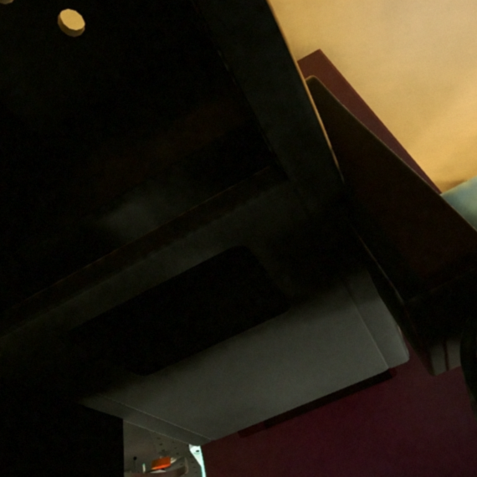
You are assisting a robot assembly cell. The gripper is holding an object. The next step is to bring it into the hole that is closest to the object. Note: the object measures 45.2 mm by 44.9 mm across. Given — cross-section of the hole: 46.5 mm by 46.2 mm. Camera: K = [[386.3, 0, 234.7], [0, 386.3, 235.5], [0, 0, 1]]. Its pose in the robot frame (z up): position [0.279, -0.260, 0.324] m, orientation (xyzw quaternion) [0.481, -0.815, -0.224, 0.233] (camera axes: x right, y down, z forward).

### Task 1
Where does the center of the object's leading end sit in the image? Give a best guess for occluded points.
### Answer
(266,309)
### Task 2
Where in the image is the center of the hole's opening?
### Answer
(285,329)
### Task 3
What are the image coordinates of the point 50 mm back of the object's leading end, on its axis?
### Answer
(126,153)
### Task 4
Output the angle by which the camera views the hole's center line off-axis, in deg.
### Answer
22°
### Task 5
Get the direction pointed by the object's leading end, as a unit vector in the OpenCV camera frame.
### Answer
[0.45, 0.56, 0.70]
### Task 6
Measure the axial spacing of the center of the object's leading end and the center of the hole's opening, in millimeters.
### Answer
31.4 mm
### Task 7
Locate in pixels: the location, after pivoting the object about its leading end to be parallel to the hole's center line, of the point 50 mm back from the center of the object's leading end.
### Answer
(148,178)
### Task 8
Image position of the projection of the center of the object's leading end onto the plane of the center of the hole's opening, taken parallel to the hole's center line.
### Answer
(298,344)
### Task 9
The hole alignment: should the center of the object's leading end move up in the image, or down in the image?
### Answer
Up
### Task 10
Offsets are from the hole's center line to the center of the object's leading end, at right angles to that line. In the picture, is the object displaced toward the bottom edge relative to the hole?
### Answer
Yes
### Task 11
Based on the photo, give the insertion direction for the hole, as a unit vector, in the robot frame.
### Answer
[-0.96, 0.00, -0.29]
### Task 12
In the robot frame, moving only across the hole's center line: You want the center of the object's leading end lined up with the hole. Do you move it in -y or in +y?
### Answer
+y
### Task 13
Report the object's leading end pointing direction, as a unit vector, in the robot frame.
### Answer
[-0.99, -0.05, -0.15]
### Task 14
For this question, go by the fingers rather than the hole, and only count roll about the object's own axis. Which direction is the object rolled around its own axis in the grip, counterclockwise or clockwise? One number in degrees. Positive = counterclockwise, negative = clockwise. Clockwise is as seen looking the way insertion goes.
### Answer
-1
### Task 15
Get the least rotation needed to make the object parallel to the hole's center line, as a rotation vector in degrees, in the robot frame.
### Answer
[1, -9, -3]
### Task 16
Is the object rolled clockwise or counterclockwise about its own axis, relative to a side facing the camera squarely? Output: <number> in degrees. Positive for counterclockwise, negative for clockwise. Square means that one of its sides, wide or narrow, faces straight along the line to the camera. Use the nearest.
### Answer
-21
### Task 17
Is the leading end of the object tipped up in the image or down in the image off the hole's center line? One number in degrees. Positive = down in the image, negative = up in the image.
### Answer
7
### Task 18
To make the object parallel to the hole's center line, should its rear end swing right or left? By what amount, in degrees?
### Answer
Right, 5°
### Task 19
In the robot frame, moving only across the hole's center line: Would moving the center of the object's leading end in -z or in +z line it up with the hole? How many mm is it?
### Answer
-z, 5.2 mm
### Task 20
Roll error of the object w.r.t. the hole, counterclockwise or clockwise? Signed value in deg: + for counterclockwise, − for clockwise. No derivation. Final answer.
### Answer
-1
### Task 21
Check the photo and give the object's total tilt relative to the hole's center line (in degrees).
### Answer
9°
